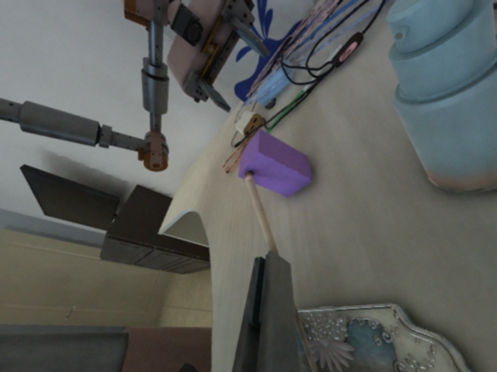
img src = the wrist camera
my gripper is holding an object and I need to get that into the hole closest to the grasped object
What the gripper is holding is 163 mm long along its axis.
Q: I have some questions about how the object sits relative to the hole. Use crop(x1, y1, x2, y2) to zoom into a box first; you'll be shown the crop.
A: crop(220, 140, 320, 240)
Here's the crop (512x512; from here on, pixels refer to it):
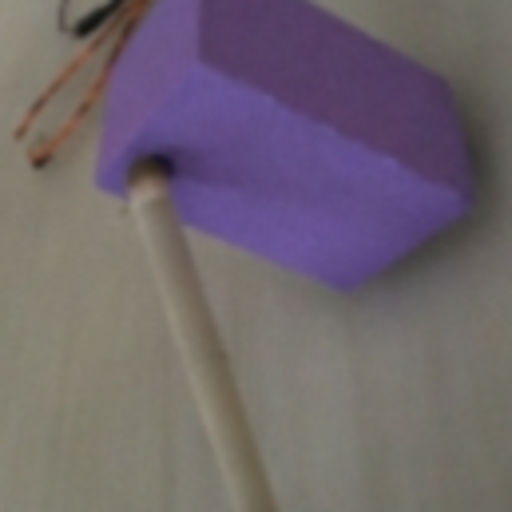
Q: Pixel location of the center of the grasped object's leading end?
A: (139, 163)
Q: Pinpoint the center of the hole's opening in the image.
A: (154, 170)
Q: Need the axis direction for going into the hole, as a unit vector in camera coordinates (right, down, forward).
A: [0.07, -0.79, 0.61]
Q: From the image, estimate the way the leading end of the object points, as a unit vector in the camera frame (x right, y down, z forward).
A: [-0.26, -0.81, 0.53]
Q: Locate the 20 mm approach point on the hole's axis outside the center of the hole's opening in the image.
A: (148, 239)
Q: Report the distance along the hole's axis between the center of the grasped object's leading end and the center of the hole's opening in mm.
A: 1.0 mm
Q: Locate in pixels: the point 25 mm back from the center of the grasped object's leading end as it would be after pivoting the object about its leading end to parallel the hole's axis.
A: (130, 251)
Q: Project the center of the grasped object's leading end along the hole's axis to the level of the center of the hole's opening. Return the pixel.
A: (139, 160)
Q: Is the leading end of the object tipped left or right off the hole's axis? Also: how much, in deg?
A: left, 19°
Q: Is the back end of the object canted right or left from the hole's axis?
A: right
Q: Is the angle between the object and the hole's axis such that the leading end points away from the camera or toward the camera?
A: toward
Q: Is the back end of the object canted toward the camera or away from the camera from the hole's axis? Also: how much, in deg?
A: away, 4°
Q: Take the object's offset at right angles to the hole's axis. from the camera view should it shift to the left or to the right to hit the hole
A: to the right
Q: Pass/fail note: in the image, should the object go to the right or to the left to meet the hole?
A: To the right
